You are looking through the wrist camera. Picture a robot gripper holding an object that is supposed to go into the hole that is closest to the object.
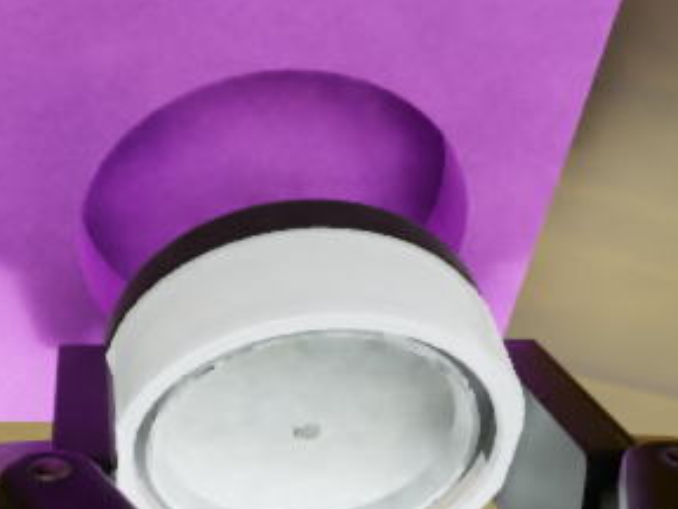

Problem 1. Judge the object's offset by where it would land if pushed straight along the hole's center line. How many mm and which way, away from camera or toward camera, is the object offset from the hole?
12 mm away from the camera.
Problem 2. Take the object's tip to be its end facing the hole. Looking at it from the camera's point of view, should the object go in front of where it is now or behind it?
front
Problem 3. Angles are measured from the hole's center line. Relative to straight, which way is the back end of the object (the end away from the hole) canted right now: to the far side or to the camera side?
Far side
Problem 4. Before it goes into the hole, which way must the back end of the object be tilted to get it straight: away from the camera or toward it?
The back end must be tilted 2° toward the camera.
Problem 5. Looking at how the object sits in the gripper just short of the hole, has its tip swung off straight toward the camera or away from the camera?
Its tip has swung 2° toward the camera.
